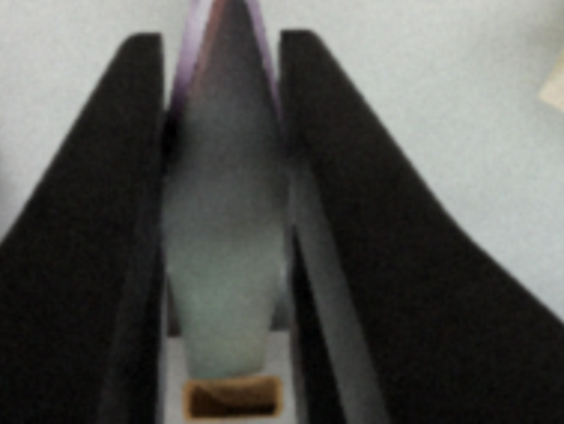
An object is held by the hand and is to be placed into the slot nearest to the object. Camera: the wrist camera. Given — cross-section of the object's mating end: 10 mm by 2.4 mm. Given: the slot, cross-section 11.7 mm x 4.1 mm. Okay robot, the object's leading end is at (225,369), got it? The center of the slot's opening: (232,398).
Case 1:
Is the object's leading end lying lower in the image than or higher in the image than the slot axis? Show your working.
Leading end at (225,369), slot at (232,398)
Gap along the axis ≈ 3.0 mm
Pushed straight in, it lands at (231,373)
Its miss has a component of 24.9 px up in the image
Scale that way ≈ 9.02 px/mm
Offset = 24.9 / 9.02 = 2.8 mm
=> Higher

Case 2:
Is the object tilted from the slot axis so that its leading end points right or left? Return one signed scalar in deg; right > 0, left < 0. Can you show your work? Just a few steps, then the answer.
Leading end at (225,369)
50 mm back along its center line: (225,279)
If it were straight, that would be at (97,272)
The difference has a component of 123.9 px right
At about 9.5 px/mm, that's 123.9 / 9.5 = 13.0 mm
Its back end leans asin(13.0 / 50) = 15° that way, so its leading end points left
=> -15

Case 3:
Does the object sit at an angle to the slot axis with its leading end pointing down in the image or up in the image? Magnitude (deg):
Up, 1°
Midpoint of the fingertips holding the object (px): (221,87)
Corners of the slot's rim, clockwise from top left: (189,382), (275,378), (276,415), (188,419)
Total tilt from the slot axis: 15°
